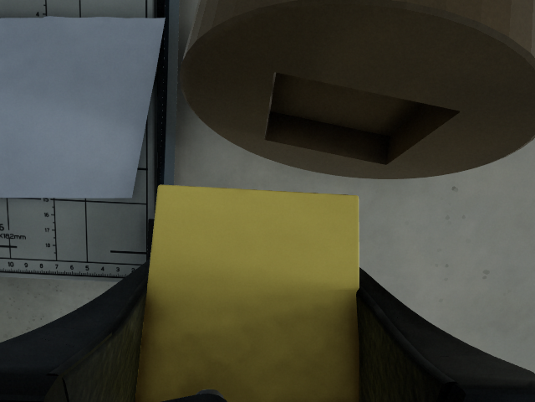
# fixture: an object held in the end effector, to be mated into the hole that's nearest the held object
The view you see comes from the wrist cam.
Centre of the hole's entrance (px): (342, 128)
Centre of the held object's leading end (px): (257, 205)
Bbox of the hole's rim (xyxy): [264, 71, 461, 165]
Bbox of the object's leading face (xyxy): [156, 183, 359, 218]
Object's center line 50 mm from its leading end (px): (250, 343)
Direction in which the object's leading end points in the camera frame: [0.04, -0.98, 0.18]
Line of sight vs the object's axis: 80°
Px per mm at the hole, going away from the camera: 1.1
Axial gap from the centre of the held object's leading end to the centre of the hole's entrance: 37.5 mm
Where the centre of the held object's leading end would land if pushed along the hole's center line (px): (275, 115)
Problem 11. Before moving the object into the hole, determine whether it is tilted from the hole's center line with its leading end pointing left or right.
Left
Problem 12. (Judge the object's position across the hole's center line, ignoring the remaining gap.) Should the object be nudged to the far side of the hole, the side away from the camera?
Yes
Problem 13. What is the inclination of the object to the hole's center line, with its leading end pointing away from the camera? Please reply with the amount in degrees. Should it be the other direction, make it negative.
-1
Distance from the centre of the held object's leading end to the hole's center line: 27.5 mm
